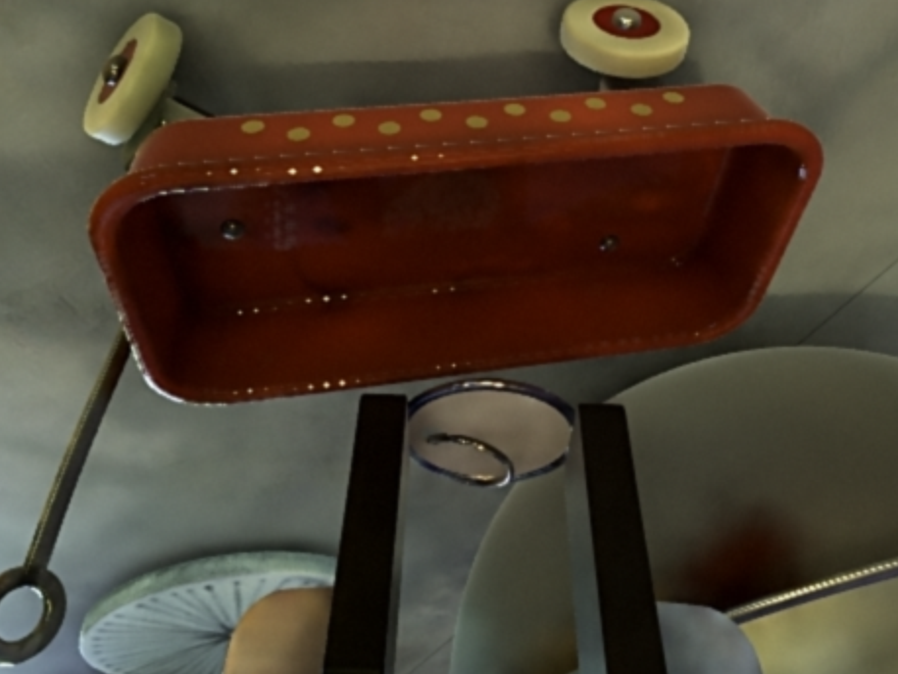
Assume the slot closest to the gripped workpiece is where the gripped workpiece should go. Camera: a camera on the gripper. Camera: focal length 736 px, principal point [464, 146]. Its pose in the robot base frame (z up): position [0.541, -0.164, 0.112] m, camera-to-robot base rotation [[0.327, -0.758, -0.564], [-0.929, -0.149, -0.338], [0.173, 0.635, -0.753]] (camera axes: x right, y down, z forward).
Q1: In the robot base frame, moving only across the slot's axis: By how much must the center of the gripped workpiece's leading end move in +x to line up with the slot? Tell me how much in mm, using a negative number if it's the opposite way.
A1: 25.9
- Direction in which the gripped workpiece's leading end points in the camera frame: [0.02, -0.64, 0.76]
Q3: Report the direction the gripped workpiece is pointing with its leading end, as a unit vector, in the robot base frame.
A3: [0.06, -0.18, -0.98]
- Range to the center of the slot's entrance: 11.0 cm
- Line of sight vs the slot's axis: 51.3 degrees
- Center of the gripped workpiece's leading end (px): [483, 424]
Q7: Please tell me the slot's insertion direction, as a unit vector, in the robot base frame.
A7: [0.00, 0.00, -1.00]
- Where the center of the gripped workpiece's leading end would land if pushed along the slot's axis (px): [475, 383]
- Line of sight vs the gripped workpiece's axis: 60.8 degrees
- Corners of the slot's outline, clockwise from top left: [96, 200], [825, 140], [736, 333], [172, 403]
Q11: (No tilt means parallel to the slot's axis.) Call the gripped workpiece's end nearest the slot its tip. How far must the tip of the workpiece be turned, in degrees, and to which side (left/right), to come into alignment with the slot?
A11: 10.8 degrees, left
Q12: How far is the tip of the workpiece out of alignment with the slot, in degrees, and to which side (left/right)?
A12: 10.8 degrees, right
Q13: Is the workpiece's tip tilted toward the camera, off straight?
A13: No.
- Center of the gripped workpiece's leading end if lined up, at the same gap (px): [490, 322]
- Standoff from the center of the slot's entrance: 7.7 mm
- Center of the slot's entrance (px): [480, 280]
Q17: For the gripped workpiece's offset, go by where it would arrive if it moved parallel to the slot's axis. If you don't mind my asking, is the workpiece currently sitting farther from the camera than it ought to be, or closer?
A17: farther
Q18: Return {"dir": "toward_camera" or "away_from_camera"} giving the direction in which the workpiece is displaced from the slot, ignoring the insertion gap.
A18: {"dir": "away_from_camera"}
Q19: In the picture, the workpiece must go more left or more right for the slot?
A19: More right
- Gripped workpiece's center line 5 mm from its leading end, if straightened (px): [490, 453]
